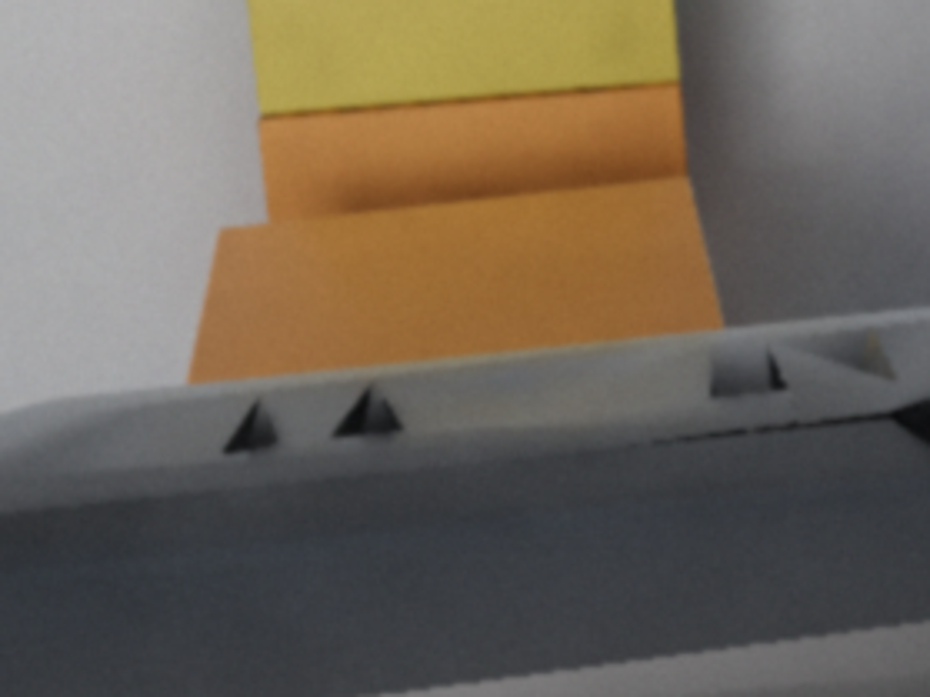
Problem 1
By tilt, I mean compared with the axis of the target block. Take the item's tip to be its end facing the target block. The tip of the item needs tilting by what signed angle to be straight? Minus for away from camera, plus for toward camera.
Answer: -9°

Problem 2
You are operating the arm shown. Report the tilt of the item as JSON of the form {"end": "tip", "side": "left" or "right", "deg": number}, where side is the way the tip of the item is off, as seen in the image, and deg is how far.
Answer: {"end": "tip", "side": "left", "deg": 5}

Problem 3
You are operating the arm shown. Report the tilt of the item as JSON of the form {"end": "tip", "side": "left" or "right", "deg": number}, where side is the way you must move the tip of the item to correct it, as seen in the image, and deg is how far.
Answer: {"end": "tip", "side": "right", "deg": 5}

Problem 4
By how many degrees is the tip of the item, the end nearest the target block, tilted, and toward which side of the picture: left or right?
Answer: 5° to the left

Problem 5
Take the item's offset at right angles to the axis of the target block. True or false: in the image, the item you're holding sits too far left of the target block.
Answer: False

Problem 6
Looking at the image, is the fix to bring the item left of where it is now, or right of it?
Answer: The fix is to bring it left.

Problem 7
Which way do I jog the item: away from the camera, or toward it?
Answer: toward

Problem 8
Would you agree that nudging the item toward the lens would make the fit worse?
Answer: No

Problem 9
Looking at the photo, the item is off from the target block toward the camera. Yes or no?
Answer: No
